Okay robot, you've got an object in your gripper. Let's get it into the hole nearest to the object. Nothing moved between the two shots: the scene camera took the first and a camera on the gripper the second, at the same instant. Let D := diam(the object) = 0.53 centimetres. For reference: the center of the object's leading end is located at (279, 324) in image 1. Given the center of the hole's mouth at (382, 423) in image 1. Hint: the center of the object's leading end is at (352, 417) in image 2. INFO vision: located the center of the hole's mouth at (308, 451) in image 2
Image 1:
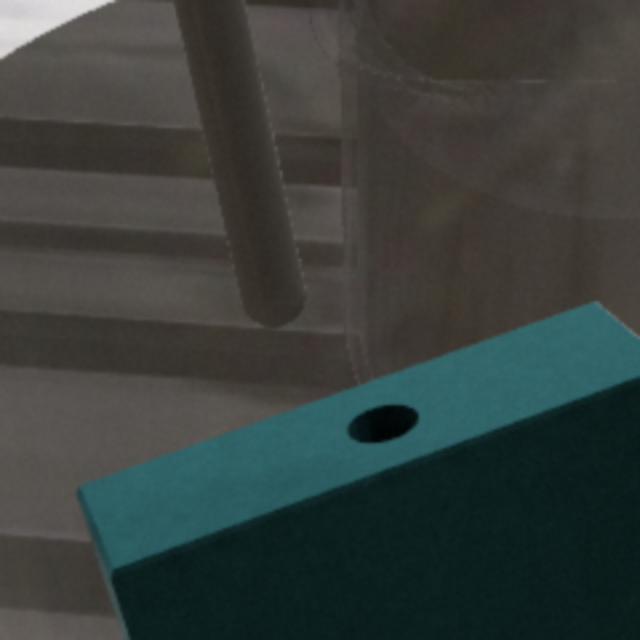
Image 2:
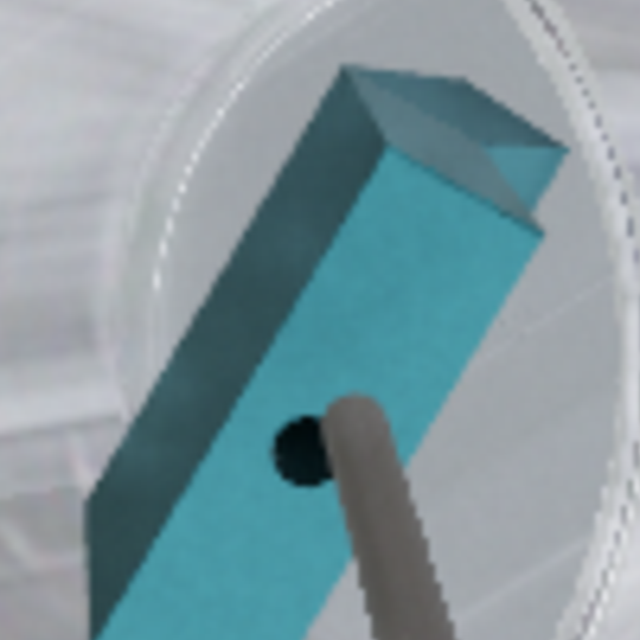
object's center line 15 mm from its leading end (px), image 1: (242, 153)
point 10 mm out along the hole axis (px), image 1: (356, 320)
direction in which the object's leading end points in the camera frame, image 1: [0.19, 0.92, 0.35]
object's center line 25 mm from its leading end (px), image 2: (379, 513)
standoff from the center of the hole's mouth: 12.2 mm
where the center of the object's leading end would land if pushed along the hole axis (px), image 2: (340, 383)
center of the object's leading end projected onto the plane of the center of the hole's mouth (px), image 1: (314, 452)
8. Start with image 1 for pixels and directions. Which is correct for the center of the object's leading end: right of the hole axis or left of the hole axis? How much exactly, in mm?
6.2 mm left
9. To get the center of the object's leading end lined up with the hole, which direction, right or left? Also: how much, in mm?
6.2 mm right
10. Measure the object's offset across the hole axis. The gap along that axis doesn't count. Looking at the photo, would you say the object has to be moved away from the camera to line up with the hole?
Yes
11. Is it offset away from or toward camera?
Toward
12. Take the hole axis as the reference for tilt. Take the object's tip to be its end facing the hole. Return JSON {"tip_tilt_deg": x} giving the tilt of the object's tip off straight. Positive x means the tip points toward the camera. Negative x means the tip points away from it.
{"tip_tilt_deg": 2}
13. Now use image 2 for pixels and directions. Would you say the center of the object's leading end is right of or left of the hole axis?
right
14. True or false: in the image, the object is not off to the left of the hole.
True
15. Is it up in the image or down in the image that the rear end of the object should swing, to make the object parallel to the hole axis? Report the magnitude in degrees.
3 degrees up
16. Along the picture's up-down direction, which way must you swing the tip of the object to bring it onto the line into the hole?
Downward
